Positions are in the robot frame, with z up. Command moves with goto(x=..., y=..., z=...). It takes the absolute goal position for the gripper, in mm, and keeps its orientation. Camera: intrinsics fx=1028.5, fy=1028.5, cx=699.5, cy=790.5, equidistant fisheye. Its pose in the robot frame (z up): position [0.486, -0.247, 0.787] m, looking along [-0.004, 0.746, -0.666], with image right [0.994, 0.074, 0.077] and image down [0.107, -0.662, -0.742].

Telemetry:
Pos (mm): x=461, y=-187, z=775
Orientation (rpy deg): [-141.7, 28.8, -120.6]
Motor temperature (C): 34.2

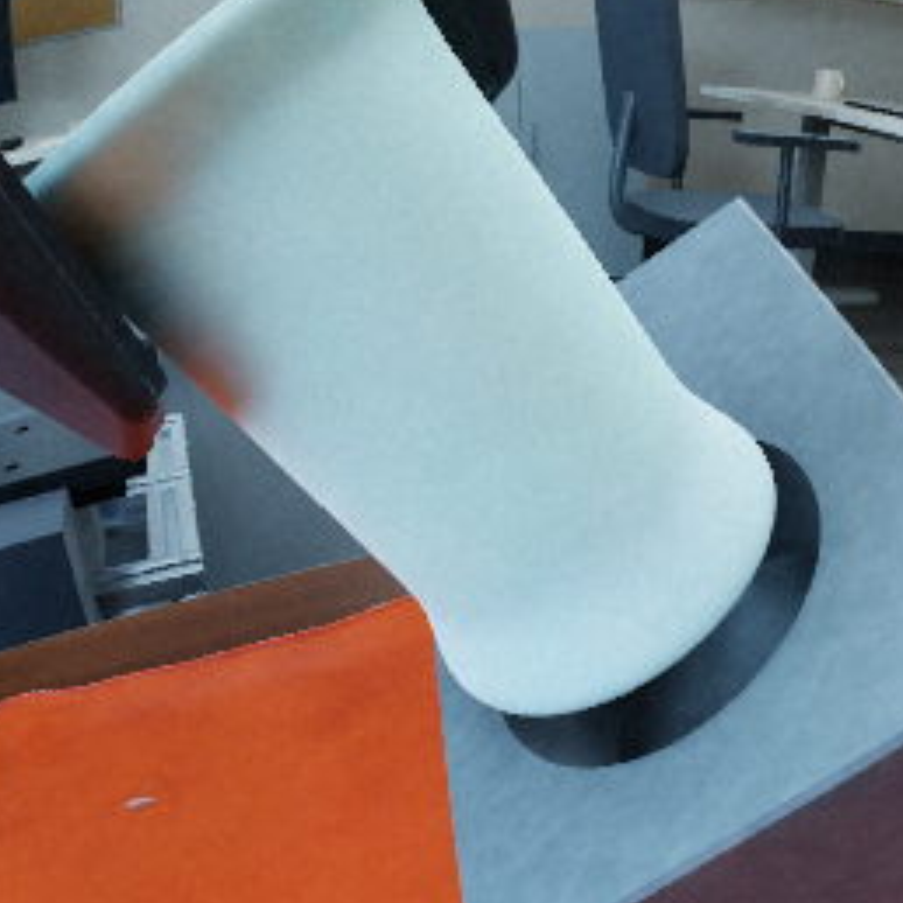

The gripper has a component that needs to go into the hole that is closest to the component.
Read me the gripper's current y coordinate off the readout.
-187 mm
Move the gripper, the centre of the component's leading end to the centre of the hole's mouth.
goto(x=464, y=-186, z=772)
